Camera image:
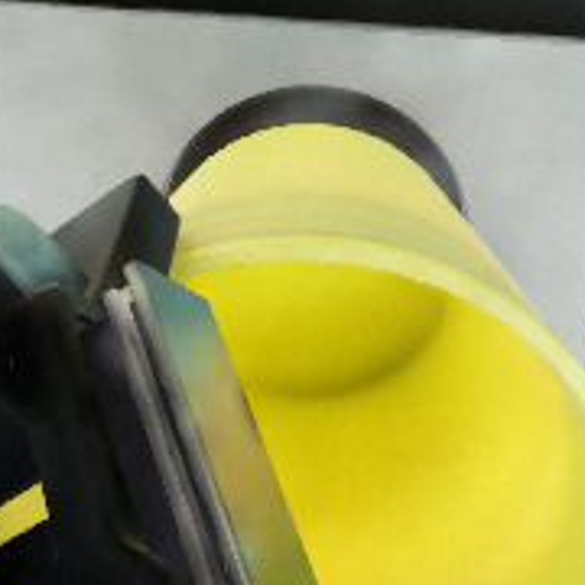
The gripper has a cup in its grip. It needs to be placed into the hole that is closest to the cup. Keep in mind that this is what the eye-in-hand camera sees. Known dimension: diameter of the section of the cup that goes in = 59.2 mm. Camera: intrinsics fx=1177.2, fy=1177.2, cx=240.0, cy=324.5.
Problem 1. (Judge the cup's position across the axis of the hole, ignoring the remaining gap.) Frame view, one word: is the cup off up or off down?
down
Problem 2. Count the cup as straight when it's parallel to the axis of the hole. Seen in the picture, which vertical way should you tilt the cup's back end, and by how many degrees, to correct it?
Up, 10°
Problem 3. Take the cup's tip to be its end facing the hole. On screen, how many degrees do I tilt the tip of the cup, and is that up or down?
10°, down
